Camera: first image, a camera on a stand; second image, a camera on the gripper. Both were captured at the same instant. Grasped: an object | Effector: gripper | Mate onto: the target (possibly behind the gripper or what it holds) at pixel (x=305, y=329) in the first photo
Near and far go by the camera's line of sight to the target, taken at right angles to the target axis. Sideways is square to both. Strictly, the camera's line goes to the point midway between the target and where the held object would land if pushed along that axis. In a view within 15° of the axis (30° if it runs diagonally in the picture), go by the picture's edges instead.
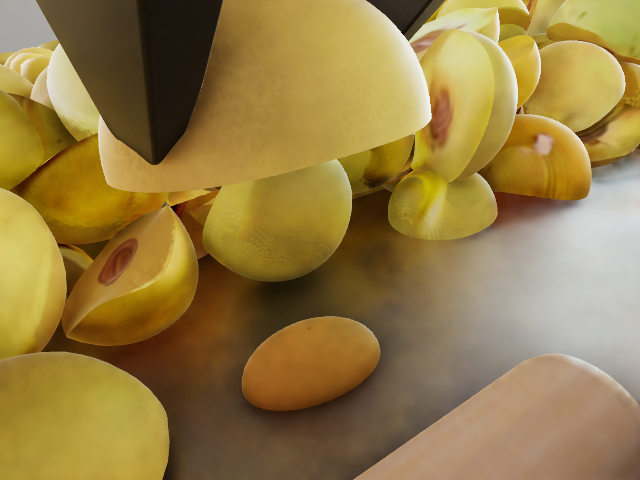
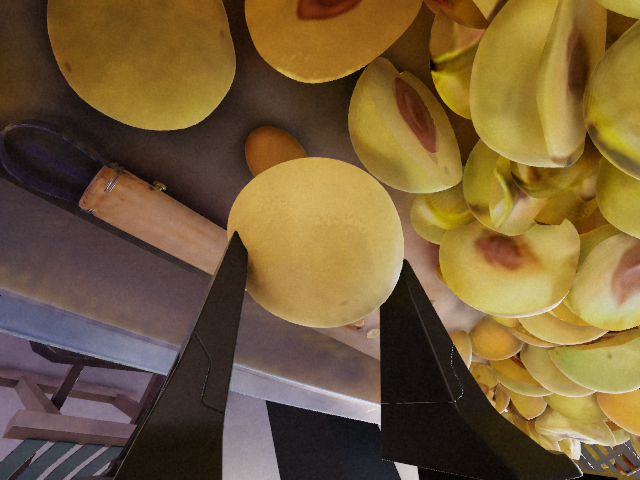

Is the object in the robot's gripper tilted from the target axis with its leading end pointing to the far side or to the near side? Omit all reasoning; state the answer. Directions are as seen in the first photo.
Far side
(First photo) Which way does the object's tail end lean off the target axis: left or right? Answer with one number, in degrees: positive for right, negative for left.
-1
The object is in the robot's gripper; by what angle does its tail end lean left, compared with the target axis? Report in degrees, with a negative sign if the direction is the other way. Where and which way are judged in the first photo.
1
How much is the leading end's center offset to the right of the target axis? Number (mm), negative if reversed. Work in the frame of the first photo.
2
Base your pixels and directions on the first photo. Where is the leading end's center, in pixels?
(276, 137)
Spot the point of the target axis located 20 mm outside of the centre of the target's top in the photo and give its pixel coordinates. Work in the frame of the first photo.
(292, 267)
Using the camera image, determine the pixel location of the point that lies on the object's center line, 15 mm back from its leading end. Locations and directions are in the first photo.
(259, 63)
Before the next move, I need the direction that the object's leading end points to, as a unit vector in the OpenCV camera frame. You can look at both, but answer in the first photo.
[0.17, 0.87, 0.46]
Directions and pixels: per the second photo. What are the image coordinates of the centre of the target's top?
(285, 173)
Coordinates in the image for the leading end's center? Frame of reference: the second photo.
(319, 241)
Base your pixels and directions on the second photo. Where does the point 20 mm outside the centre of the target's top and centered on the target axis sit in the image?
(295, 193)
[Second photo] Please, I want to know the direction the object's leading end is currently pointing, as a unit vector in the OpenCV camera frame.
[-0.22, -0.60, 0.77]
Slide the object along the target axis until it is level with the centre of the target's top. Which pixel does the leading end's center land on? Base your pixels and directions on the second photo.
(287, 177)
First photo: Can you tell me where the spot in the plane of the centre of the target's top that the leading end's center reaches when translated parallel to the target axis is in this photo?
(313, 328)
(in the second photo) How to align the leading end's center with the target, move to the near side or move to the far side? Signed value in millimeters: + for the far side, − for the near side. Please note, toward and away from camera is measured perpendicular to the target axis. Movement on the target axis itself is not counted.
-2
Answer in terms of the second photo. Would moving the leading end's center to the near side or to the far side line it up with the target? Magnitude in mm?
2 mm to the near side
